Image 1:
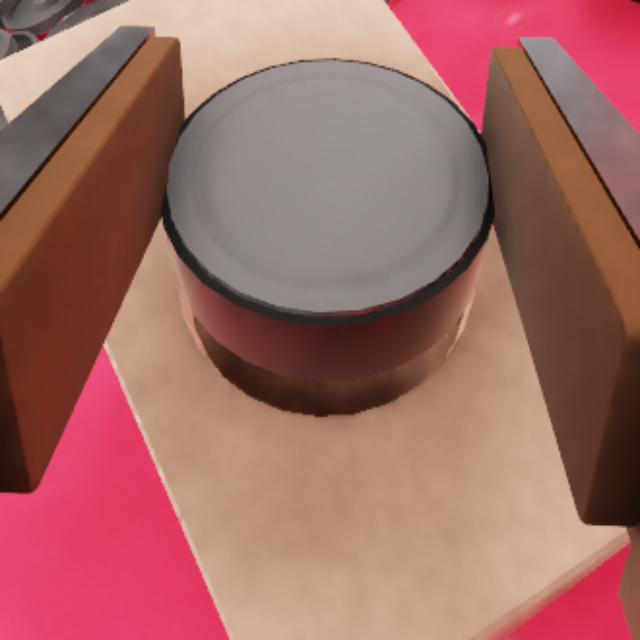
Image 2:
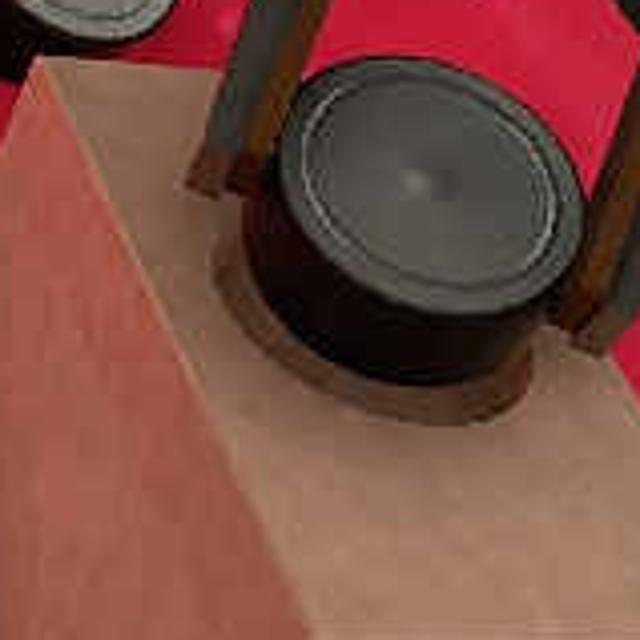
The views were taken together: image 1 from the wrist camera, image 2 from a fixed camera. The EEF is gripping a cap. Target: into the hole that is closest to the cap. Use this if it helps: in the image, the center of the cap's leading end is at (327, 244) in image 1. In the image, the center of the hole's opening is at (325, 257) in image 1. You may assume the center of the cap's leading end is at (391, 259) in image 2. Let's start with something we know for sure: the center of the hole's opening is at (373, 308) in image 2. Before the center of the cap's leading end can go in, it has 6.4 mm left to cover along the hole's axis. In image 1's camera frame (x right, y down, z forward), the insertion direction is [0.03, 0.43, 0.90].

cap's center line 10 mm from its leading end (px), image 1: (327, 192)
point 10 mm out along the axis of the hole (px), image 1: (323, 232)
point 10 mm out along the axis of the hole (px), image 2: (407, 236)
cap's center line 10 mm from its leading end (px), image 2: (420, 203)
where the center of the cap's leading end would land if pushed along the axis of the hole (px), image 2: (370, 304)
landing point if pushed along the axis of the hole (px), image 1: (328, 260)

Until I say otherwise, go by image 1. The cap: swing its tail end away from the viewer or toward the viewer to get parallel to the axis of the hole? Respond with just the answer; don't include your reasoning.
toward

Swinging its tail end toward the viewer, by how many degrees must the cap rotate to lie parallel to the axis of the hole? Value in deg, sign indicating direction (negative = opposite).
16

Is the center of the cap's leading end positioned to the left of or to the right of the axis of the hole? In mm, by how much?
right, 0.4 mm

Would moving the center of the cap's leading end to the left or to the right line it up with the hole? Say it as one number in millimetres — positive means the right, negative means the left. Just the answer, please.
-0.4

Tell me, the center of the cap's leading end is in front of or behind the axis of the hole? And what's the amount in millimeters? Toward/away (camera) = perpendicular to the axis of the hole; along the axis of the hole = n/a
in front, 0.4 mm
